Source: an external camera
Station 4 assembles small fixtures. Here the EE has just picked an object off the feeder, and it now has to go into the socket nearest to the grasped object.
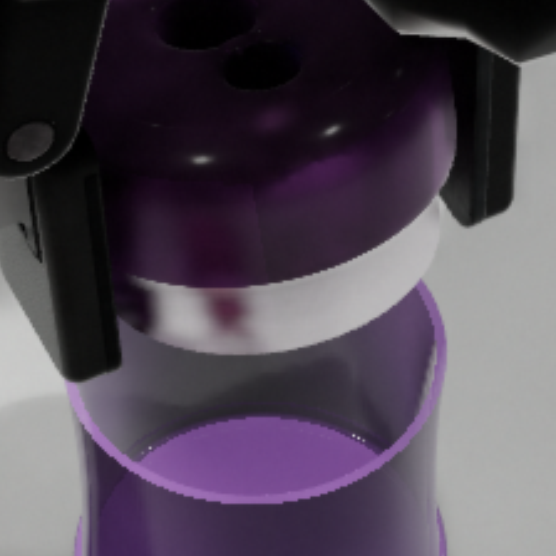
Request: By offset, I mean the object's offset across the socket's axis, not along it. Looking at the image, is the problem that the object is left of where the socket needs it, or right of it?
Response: It's right of it.
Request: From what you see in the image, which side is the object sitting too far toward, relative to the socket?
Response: The right
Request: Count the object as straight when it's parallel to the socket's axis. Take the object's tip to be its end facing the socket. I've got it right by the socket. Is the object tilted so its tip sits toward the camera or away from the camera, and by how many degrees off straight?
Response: Tip toward the camera, 11°
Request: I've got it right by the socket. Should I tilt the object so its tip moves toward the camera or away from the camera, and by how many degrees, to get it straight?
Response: Tip away from the camera, 11°
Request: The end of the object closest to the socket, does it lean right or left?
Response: It leans right.
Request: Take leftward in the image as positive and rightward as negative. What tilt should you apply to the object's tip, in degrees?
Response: 7°
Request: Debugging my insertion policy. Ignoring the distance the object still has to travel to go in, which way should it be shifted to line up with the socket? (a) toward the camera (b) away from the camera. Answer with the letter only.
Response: a
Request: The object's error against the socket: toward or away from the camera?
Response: Away
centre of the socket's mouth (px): (254, 348)
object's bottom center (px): (266, 239)
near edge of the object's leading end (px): (265, 353)
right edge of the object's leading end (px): (440, 219)
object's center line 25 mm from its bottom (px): (234, 58)
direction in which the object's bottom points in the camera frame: [0.12, 0.74, 0.67]
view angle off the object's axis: 52°
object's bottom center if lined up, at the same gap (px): (253, 315)
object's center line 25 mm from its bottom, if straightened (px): (262, 84)
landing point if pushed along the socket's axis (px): (266, 272)
